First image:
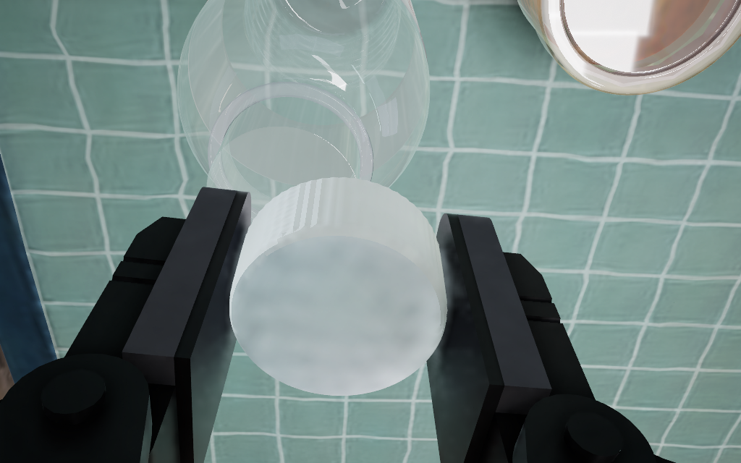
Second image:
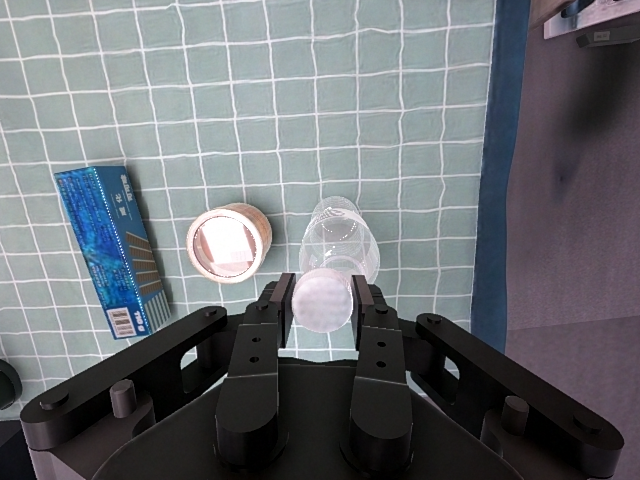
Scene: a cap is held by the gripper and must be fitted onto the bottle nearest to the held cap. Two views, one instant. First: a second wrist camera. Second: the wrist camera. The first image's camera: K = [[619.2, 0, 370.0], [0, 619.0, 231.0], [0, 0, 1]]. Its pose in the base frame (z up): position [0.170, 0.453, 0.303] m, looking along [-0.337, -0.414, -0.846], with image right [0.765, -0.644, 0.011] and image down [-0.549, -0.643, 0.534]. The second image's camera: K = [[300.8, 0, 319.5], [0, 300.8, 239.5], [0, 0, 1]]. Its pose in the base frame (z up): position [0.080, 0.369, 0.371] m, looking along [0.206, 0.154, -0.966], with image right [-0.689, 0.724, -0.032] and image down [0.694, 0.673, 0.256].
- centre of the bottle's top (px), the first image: (283, 197)
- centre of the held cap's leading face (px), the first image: (341, 264)
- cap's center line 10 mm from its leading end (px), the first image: (339, 304)
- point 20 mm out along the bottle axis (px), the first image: (268, 265)
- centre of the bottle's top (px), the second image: (341, 288)
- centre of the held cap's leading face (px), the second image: (322, 294)
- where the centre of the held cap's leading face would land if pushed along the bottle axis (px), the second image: (323, 283)
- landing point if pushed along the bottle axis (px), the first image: (344, 216)

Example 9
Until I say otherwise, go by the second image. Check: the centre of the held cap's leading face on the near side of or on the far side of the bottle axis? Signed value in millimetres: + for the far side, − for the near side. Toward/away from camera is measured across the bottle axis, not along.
-3

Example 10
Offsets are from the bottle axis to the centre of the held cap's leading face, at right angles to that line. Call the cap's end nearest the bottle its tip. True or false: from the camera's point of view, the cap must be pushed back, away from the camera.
True

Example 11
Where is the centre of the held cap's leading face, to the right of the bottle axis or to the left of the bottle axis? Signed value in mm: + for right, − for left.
-10

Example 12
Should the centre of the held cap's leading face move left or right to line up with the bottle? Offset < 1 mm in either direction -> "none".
right
